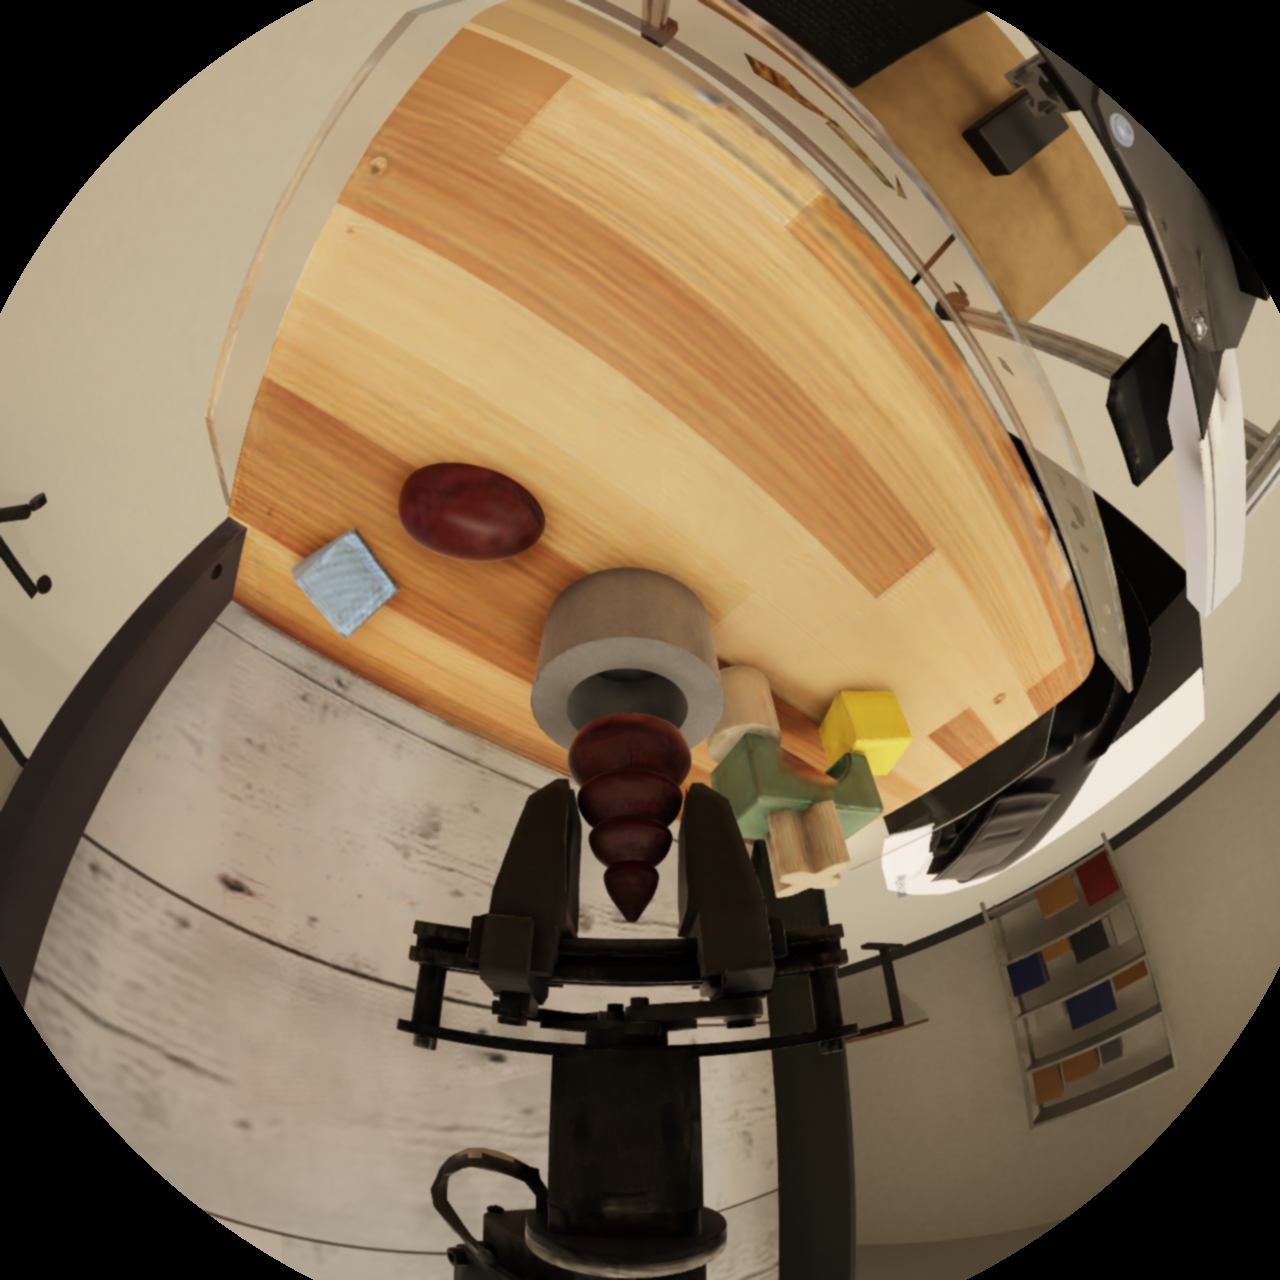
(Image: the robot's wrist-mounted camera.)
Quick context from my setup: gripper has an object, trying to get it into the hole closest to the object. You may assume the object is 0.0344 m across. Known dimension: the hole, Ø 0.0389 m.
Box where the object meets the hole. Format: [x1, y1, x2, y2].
[330, 460, 860, 990]
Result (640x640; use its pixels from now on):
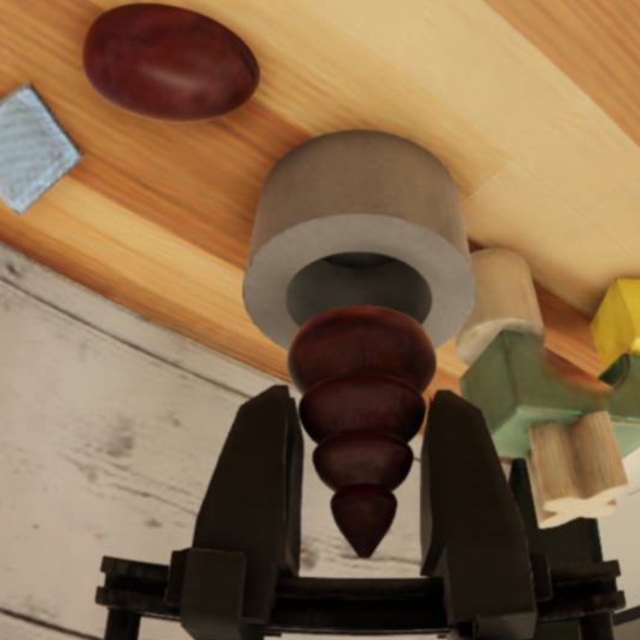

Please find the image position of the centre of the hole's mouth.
(358,303)

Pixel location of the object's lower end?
(361,338)

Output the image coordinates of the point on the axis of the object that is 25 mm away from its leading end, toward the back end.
(362,434)

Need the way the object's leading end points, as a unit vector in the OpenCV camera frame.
[-0.02, -0.71, 0.70]

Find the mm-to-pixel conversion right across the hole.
3.8

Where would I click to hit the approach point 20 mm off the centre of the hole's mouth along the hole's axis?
(358,366)

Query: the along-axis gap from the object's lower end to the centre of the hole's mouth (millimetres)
16.9 mm

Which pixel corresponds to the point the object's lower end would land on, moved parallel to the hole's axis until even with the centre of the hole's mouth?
(361,285)

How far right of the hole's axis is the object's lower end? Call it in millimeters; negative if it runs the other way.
0.7

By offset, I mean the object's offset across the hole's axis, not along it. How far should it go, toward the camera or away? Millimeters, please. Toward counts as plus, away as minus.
-7.3 mm

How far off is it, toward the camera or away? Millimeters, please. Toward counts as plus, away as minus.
+7.3 mm

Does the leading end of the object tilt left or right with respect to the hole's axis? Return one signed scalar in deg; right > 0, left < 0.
-1

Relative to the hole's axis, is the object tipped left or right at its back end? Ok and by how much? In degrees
right, 1 degree

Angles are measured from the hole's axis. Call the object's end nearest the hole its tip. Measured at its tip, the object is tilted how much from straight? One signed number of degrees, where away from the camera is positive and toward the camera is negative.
-4°

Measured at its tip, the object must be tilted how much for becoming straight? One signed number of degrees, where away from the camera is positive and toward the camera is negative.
+4°
